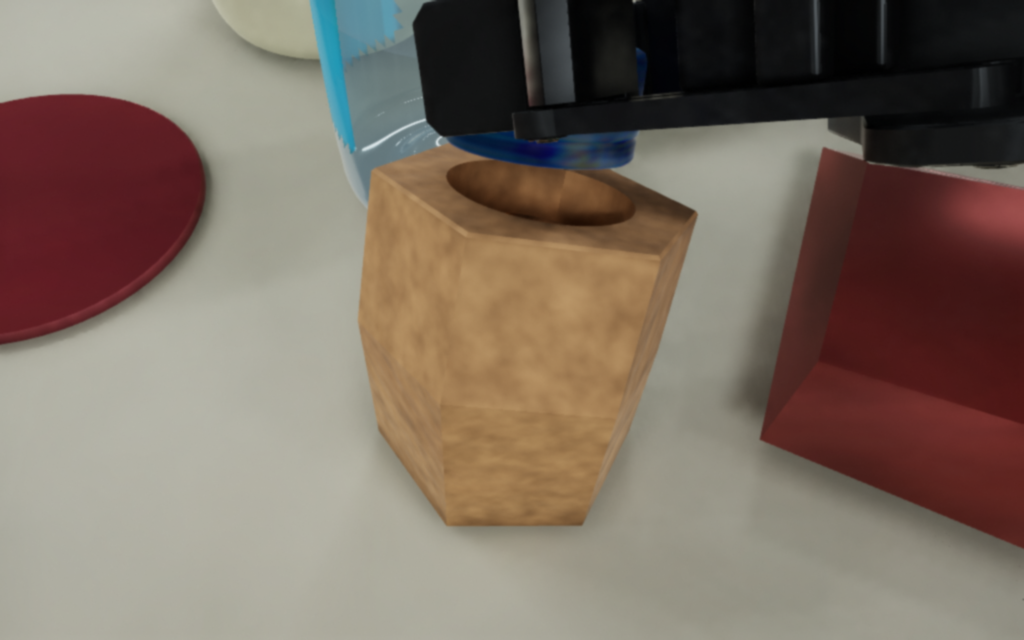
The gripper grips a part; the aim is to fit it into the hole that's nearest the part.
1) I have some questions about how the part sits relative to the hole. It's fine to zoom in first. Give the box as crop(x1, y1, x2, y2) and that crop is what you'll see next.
crop(420, 20, 780, 380)
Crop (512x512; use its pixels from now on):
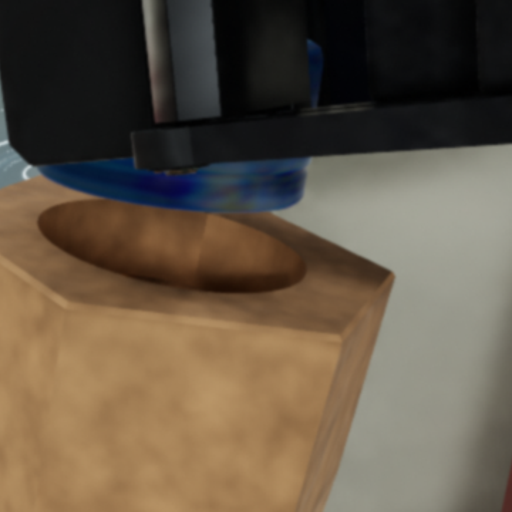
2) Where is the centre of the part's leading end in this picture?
[169, 181]
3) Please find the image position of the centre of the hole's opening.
[172, 241]
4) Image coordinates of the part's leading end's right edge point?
[302, 197]
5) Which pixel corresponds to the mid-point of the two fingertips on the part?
[117, 69]
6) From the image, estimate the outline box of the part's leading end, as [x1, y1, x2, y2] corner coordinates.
[34, 154, 302, 214]
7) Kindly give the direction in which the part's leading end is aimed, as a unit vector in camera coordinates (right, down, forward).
[-0.11, 0.91, 0.40]
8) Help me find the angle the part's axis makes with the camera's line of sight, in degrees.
79°
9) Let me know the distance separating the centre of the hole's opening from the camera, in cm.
13.1 cm
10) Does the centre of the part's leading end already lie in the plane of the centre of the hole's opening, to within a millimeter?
No
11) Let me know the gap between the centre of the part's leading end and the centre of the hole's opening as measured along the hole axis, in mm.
7 mm
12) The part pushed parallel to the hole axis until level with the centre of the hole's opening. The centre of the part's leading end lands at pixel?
[158, 237]
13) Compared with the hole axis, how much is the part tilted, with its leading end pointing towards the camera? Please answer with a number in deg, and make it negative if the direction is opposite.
+3
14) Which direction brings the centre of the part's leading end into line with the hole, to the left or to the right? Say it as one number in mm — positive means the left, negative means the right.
-2
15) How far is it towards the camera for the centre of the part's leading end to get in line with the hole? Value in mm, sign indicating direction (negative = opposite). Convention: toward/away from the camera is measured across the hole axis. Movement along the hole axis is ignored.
+1
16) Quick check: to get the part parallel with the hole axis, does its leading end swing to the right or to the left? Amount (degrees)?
Left, 4°
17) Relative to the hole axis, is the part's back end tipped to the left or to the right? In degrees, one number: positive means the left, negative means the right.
+4
